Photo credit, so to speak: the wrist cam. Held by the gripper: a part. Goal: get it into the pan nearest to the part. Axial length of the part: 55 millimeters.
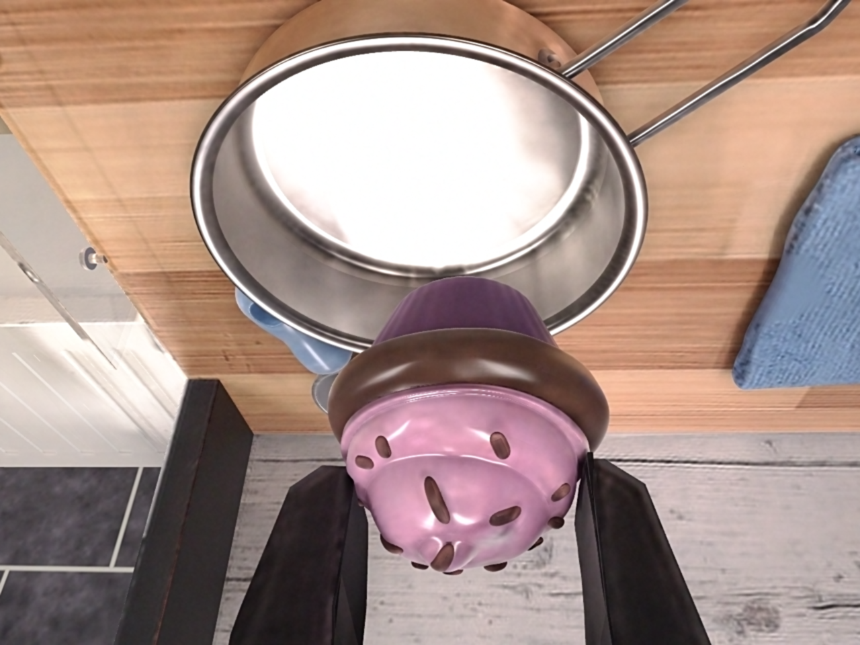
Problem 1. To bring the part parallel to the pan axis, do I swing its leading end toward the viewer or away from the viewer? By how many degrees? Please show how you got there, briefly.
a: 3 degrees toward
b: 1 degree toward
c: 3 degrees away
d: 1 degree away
If it were straight, the part would be seen about 54° from end-on
It's seen about 51° from end-on
Its back end leans 54 - 51 = 3° toward the viewer, so its leading end points away from the viewer
So: a
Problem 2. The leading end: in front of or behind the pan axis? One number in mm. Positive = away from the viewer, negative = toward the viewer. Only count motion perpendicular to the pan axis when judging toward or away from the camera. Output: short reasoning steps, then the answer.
Leading end at x=464, y=320, pan at x=413, y=239
Gap along the axis ≈ 18.3 mm
Pushed straight in, it lands at x=464, y=254
Its miss has a component of 13.9 px away from the viewer
Scale that way ≈ 2.97 px/mm
Offset = 13.9 / 2.97 = 4.7 mm
So: 4.7
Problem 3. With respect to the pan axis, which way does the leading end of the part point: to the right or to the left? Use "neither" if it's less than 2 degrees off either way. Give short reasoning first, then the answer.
Leading end at x=464, y=320
50 mm back along its center line: x=465, y=554
If it were straight, that would be at x=462, y=559
The difference has a component of 2.2 px to the right
At about 5.94 px/mm, that's 2.2 / 5.94 = 0.4 mm
Its back end leans asin(0.4 / 50) = 0° that way
So: neither
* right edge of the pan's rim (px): x=621, y=246
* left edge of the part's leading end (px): x=391, y=318
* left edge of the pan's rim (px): x=207, y=232
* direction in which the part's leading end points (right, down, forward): [0.03, -0.78, 0.62]
